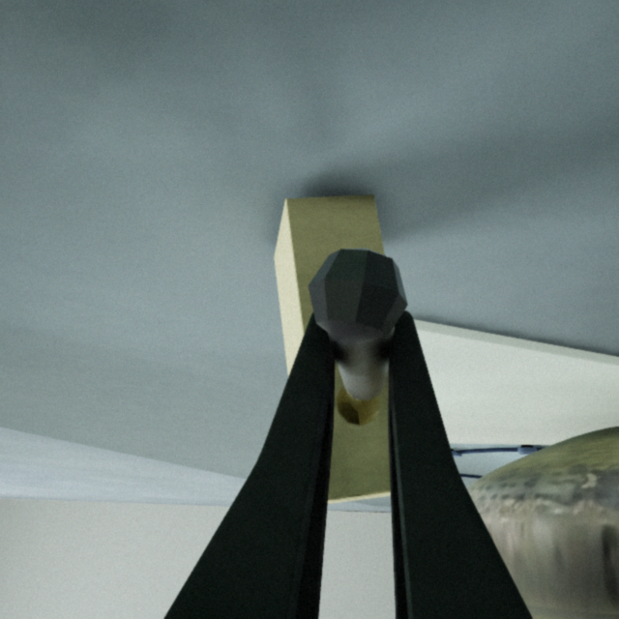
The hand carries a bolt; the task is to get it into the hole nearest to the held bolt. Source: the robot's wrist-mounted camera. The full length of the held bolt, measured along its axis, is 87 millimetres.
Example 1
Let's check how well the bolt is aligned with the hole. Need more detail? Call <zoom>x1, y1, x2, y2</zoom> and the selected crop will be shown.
<zoom>280, 270, 450, 440</zoom>
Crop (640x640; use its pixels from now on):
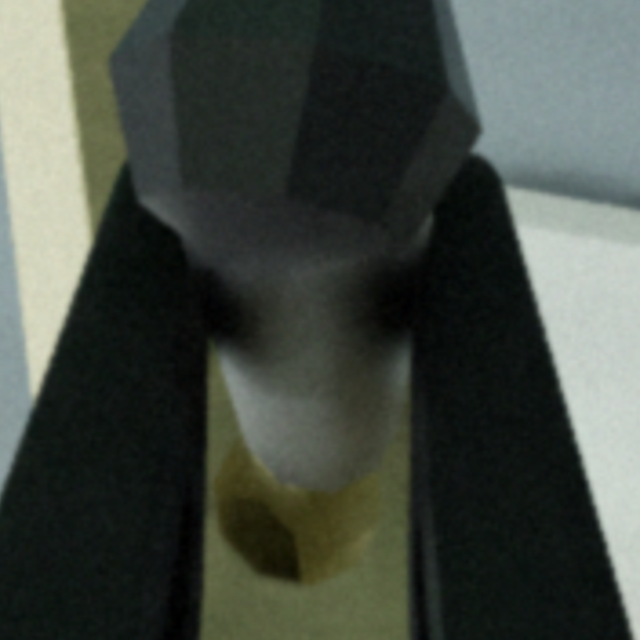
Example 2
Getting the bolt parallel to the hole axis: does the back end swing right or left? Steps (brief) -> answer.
Leading end at (320, 412)
50 mm back along its center line: (306, 263)
If it were straight, that would be at (536, 181)
The difference has a component of 225.9 px left
At about 19.91 px/mm, that's 225.9 / 19.91 = 11.3 mm
Its back end leans asin(11.3 / 50) = 13° that way, so its leading end points right
Final answer: Right
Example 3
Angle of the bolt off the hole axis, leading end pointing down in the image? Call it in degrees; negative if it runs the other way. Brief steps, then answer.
Leading end at (320, 412)
50 mm back along its center line: (306, 263)
If it were straight, that would be at (536, 181)
The difference has a component of 82.2 px down in the image
At about 19.46 px/mm, that's 82.2 / 19.46 = 4.2 mm
Its back end leans asin(4.2 / 50) = 5° that way, so its leading end points up in the image
Final answer: -5
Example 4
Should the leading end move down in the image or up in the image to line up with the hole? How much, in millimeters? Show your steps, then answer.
Leading end at (320, 412), hole at (298, 499)
Gap along the axis ≈ 18.2 mm
Pushed straight in, it lands at (268, 466)
Its miss has a component of 31.6 px up in the image
Scale that way ≈ 13.03 px/mm
Offset = 31.6 / 13.03 = 2.4 mm
Final answer: Down, 2.4 mm
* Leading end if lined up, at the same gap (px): (353, 447)
